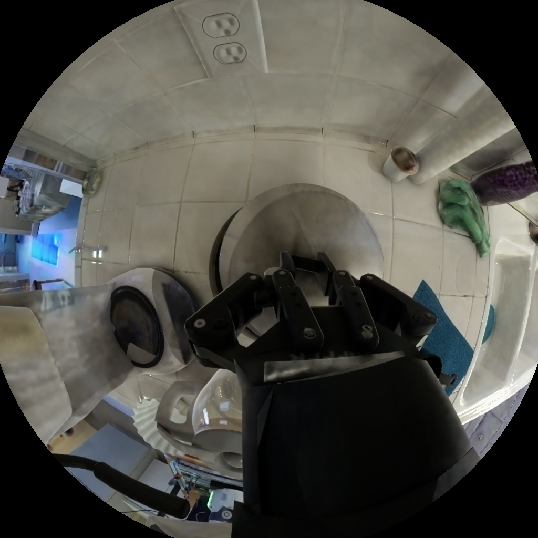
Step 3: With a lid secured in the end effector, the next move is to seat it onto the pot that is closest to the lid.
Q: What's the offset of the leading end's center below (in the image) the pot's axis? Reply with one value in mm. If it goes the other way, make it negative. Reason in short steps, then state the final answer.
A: Leading end at (303, 265), pot at (283, 271)
Gap along the axis ≈ 13.6 mm
Pushed straight on, it lands at (302, 265)
Its miss has a component of 6.6 px toward the top of the picture
Scale that way ≈ 0.93 px/mm
Offset = 6.6 / 0.93 = 7.1 mm
Final answer: -7.1
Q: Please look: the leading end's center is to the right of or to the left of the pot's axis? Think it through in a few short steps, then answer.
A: Leading end at (303, 265), pot at (283, 271)
Gap along the axis ≈ 13.6 mm
Pushed straight on, it lands at (302, 265)
Its miss has a component of 19.0 px to the right
Scale that way ≈ 0.93 px/mm
Offset = 19.0 / 0.93 = 20.4 mm
Final answer: Right
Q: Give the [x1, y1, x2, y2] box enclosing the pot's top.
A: [208, 194, 359, 346]
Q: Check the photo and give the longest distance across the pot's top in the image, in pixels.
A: 153 px
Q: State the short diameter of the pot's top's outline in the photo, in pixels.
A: 150 px
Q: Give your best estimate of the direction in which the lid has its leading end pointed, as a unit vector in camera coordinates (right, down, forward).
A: [0.12, 0.00, 0.99]
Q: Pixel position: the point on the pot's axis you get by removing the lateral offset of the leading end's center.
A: (282, 272)
